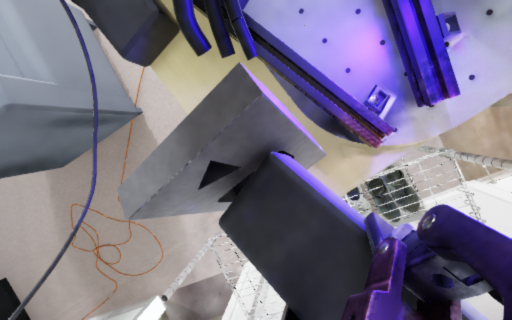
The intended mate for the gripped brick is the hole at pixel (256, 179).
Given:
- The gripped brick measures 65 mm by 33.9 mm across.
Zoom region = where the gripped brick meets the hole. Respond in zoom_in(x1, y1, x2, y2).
zoom_in(90, 20, 390, 320)
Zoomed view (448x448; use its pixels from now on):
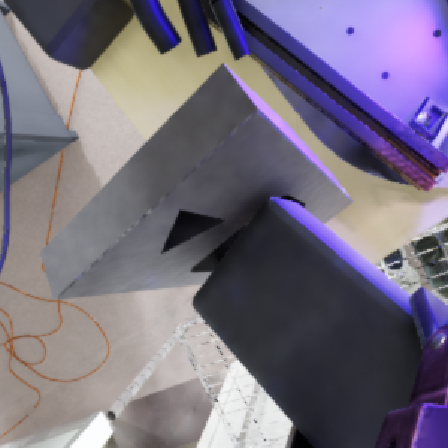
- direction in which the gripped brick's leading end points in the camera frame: [-0.69, -0.62, 0.37]

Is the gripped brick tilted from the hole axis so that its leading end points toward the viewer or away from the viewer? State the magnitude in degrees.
0 degrees
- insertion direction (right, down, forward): [-0.49, -0.78, 0.39]

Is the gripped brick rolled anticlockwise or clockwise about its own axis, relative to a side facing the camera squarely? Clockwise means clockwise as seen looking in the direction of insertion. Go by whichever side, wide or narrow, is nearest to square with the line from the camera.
anticlockwise

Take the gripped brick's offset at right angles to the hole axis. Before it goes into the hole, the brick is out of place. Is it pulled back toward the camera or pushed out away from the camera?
Pulled back

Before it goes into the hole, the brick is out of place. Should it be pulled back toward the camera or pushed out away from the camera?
Pushed out
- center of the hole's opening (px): (249, 237)
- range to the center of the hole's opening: 17.6 cm

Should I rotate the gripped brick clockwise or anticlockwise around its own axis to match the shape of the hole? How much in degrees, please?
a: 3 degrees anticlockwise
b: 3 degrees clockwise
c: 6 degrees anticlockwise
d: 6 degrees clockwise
b
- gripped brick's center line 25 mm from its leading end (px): (278, 284)

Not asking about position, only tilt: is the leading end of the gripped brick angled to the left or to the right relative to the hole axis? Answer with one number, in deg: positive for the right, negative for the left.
-15

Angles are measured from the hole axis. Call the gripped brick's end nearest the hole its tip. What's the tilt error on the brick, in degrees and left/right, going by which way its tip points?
15° left
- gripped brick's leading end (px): (240, 247)
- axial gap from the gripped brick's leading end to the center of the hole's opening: 8.4 mm

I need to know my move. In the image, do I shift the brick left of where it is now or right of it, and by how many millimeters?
Right of it, 6.3 mm

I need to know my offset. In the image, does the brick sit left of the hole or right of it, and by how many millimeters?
Left of it, 6.3 mm
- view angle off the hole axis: 72 degrees
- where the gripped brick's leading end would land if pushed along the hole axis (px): (232, 233)
